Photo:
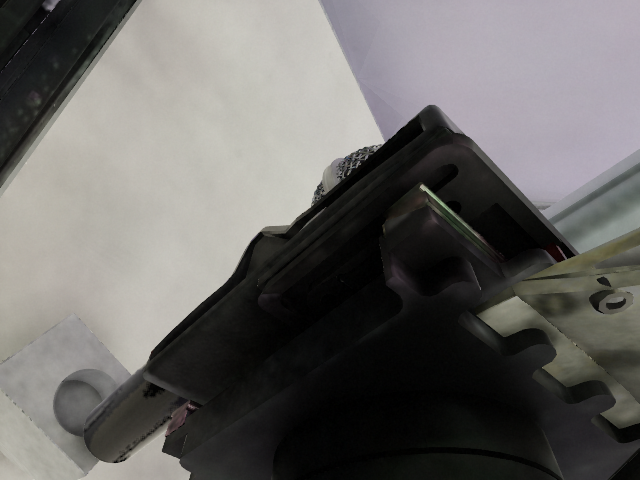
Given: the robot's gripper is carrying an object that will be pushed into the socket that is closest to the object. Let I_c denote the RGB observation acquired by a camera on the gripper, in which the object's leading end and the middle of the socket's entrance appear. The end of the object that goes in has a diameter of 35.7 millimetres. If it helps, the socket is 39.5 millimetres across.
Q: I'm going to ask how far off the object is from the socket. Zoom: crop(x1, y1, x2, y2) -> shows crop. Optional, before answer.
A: crop(10, 280, 210, 480)
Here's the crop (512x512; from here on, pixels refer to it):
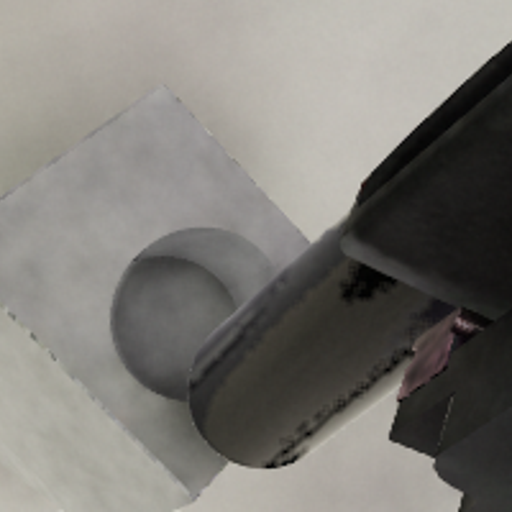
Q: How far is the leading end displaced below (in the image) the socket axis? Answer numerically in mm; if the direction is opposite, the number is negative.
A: 22.7
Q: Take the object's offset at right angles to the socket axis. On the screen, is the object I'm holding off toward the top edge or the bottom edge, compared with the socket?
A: bottom
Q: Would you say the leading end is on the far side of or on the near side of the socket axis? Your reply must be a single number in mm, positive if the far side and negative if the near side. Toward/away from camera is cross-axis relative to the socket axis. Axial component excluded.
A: 2.6
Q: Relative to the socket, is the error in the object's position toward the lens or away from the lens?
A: Away from the lens
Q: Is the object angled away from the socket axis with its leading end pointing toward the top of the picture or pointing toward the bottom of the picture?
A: Down
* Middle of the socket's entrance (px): [202, 311]
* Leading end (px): [264, 389]
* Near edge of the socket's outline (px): [117, 354]
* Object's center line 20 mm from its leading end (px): [306, 355]
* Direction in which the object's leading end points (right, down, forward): [-0.68, 0.58, 0.45]
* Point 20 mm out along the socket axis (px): [244, 285]
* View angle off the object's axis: 31 deg
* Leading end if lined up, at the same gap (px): [212, 305]
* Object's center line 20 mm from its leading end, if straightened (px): [309, 367]
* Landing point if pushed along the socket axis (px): [254, 394]
